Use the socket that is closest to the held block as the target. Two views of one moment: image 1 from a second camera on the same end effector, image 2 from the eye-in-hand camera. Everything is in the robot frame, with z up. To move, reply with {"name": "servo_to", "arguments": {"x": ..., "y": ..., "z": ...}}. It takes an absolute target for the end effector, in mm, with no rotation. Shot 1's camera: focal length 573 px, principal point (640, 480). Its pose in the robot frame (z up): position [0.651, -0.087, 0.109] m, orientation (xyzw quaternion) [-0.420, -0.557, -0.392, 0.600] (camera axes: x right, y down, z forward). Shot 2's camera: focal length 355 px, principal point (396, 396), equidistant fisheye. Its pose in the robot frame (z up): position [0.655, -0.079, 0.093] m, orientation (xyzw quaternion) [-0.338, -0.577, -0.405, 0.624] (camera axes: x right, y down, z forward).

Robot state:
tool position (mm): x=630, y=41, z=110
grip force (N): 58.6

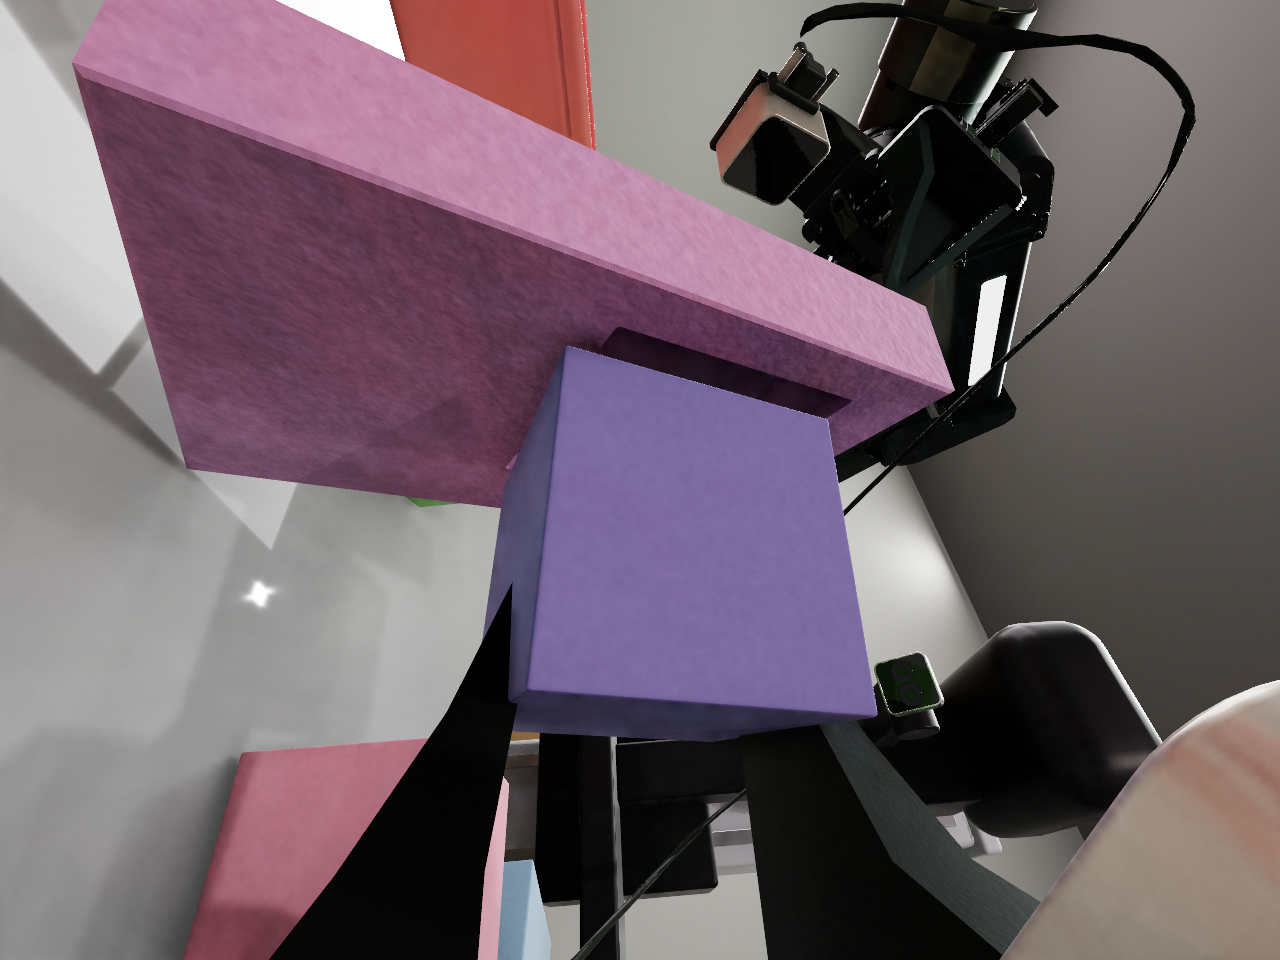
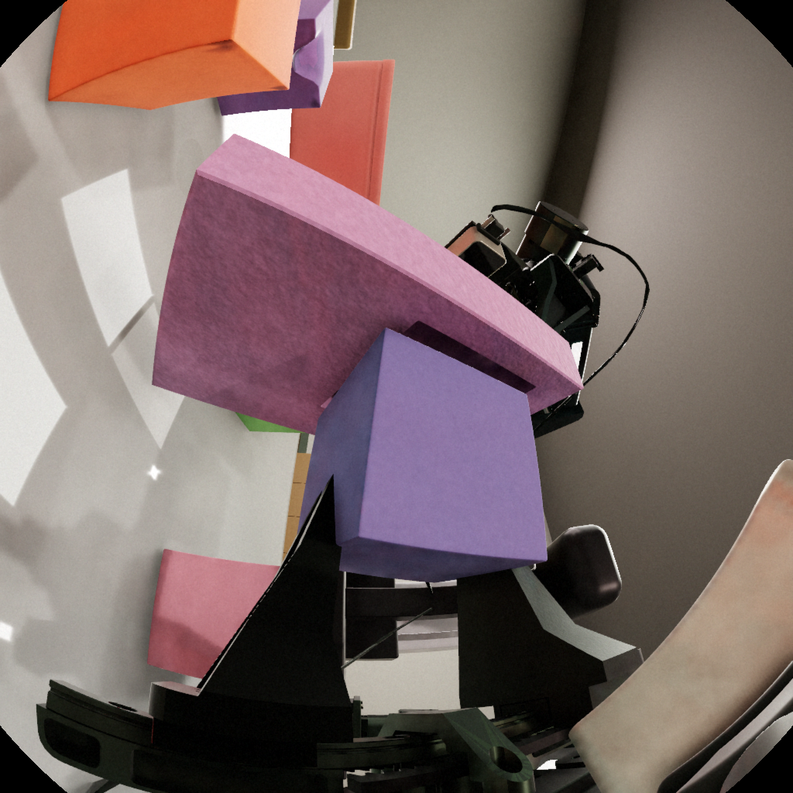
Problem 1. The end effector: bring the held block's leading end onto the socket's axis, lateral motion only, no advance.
{"name": "servo_to", "arguments": {"x": 630, "y": 45, "z": 115}}
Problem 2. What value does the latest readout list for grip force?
58.6 N
